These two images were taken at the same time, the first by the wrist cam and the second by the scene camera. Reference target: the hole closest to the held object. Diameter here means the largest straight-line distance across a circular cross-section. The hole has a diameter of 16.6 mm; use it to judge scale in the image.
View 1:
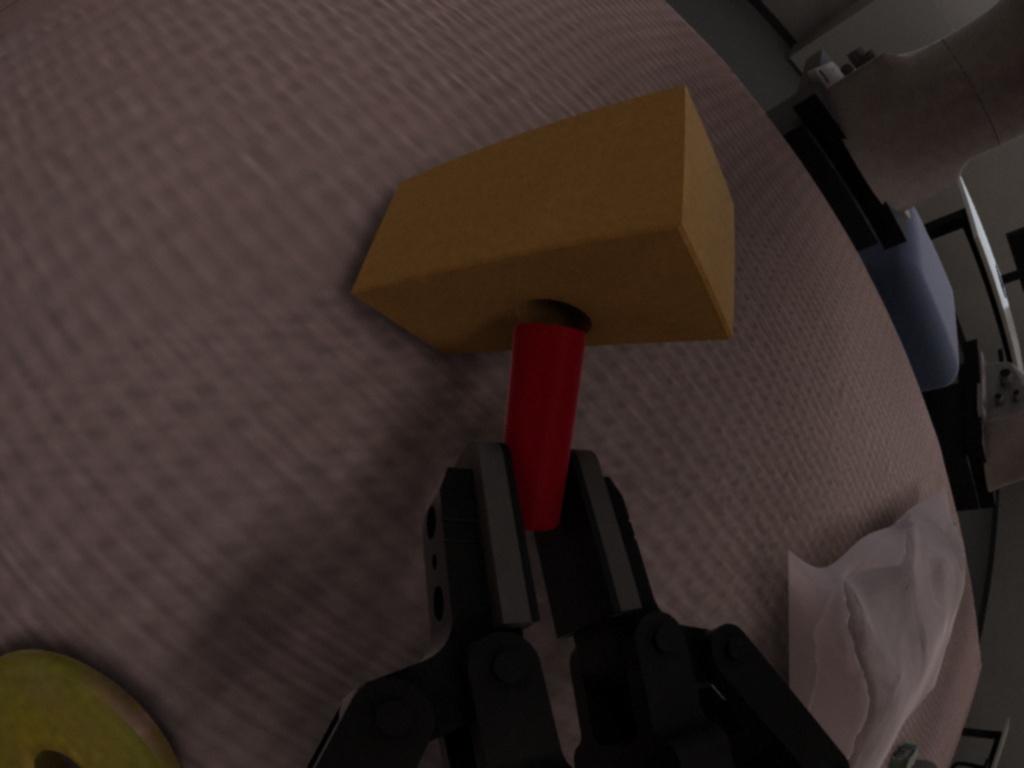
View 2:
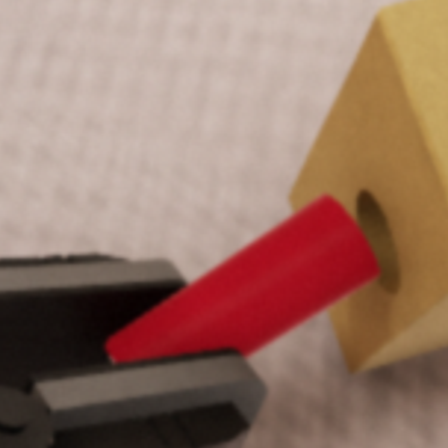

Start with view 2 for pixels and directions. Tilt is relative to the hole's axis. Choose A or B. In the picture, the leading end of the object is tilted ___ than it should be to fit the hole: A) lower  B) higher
B

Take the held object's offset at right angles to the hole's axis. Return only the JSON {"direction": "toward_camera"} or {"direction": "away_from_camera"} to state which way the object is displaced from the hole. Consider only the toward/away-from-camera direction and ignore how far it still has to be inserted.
{"direction": "toward_camera"}

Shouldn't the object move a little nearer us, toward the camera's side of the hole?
No

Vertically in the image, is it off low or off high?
High

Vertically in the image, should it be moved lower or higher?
Lower
